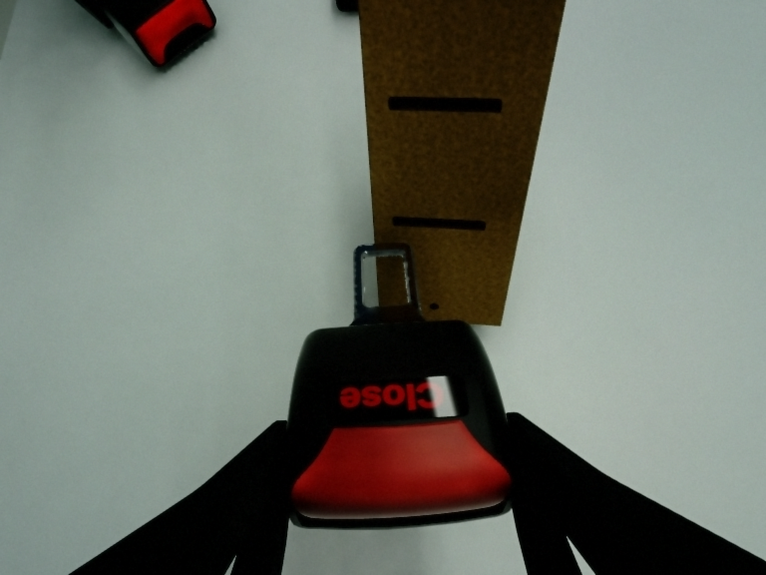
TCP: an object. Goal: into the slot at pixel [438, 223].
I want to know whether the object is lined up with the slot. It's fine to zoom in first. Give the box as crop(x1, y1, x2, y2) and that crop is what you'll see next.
crop(90, 155, 510, 575)
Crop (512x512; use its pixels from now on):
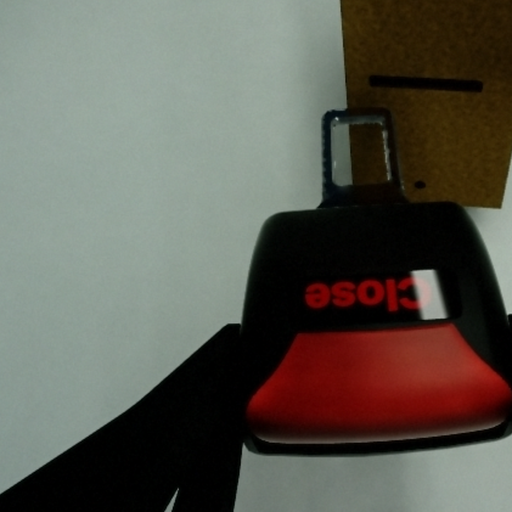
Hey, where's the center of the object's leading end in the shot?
(356, 110)
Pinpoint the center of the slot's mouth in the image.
(425, 83)
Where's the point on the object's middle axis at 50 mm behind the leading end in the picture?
(368, 262)
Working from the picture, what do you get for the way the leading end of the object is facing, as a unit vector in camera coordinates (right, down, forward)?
[-0.05, -0.73, 0.68]
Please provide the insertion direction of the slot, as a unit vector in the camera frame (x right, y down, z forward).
[0.14, -0.70, 0.70]
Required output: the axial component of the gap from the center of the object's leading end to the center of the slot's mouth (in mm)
10 mm
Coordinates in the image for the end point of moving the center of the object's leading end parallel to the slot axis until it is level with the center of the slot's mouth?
(361, 87)
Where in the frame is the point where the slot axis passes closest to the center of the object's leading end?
(422, 106)
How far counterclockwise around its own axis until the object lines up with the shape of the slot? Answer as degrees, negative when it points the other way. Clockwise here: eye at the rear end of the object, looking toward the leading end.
1
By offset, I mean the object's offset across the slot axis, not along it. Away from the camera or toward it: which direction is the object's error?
Away from the camera.
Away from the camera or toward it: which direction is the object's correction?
Toward the camera.
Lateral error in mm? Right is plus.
-18 mm
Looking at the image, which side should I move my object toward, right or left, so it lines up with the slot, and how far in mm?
Right, 18 mm
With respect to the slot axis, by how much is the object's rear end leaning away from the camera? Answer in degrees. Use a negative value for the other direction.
1
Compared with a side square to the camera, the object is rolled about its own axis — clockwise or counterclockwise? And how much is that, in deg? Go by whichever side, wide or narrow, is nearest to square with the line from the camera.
clockwise, 1°
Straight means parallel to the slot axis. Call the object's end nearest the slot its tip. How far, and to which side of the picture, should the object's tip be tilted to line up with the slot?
11° to the right
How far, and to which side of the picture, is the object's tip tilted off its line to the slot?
11° to the left
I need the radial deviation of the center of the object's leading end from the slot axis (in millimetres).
18 mm
